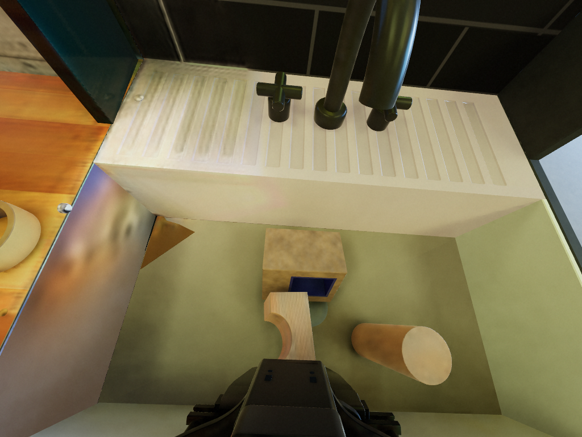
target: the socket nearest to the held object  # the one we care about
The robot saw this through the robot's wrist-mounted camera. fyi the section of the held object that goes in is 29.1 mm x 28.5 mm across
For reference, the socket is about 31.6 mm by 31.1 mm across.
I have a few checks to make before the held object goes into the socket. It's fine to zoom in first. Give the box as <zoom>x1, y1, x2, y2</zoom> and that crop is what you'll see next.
<zoom>220, 220, 400, 400</zoom>
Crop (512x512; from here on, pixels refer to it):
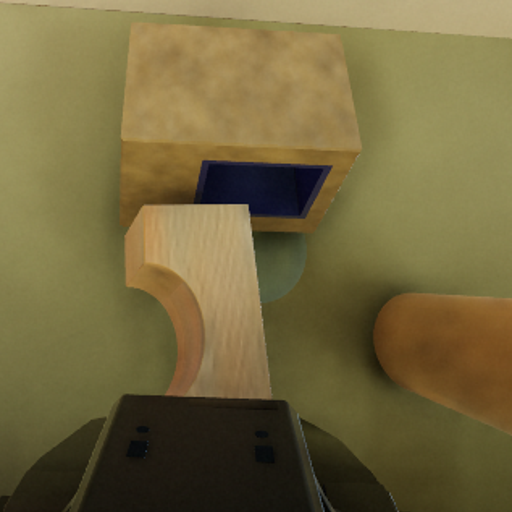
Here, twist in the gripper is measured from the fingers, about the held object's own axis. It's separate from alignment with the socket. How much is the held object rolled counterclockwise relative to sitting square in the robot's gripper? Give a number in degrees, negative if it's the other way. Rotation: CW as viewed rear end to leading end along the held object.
-16
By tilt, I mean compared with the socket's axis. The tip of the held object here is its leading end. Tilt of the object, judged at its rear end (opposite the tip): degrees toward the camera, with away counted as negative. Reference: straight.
-8°
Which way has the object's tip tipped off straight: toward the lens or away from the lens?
Toward the lens, by 8°.
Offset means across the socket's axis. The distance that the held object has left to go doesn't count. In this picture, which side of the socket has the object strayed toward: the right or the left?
It has strayed toward the left.
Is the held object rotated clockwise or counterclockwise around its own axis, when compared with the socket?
clockwise
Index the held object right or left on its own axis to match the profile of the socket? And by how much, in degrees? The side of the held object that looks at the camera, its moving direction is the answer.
left, 9°
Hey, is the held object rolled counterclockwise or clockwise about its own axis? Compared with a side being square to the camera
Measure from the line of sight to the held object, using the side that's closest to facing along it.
clockwise
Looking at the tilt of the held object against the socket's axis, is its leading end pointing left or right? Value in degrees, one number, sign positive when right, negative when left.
-5
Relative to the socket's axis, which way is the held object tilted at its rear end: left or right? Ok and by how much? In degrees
right, 5°
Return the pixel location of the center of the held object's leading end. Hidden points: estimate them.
[184, 219]
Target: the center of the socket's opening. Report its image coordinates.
[257, 191]
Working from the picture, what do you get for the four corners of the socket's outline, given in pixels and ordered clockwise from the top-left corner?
[209, 163], [324, 168], [300, 215], [198, 212]
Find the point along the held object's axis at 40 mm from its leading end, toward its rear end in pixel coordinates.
[195, 385]
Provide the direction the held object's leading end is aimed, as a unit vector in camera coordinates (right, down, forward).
[-0.09, -0.82, 0.56]
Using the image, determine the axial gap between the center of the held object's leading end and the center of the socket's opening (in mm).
8.1 mm
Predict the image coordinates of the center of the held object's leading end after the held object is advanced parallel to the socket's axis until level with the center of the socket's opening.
[184, 192]
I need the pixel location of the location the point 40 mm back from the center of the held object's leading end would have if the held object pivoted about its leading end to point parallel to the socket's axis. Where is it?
[181, 383]
